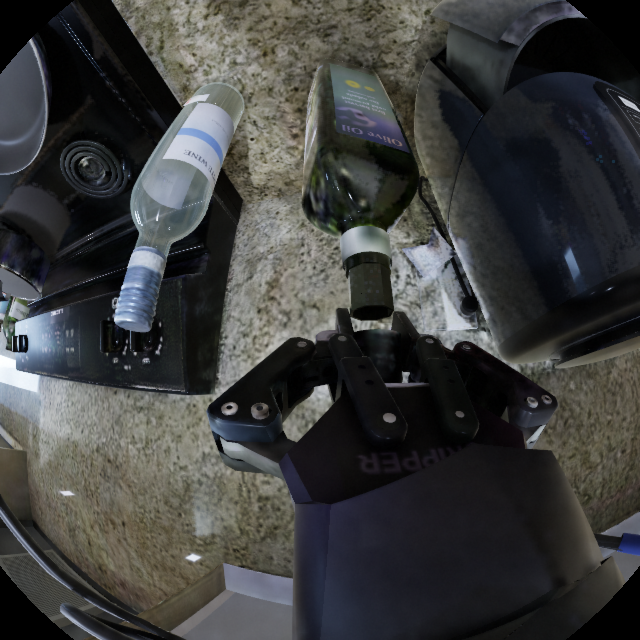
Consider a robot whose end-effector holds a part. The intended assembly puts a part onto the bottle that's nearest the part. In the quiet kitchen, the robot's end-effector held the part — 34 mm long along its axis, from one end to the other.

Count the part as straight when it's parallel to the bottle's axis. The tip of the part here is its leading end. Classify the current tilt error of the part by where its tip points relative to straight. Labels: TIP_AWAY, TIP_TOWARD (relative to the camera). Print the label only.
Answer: TIP_TOWARD

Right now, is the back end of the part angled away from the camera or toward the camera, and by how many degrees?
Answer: Away from the camera, 3 degrees

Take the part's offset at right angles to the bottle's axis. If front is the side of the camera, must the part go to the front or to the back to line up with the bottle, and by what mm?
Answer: To the front, 7.6 mm.

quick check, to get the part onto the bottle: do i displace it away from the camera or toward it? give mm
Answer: toward the camera, 7.6 mm

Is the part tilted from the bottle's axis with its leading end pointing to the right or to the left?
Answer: right

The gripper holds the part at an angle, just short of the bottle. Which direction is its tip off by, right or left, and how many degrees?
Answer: Right, 2 degrees

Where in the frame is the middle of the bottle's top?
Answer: [371, 313]

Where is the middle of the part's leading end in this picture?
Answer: [374, 336]

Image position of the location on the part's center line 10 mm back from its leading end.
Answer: [374, 353]

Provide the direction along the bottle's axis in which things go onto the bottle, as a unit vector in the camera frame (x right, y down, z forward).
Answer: [0.00, -0.94, 0.35]

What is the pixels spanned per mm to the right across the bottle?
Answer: 1.8

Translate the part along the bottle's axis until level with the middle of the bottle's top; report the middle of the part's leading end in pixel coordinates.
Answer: [373, 318]
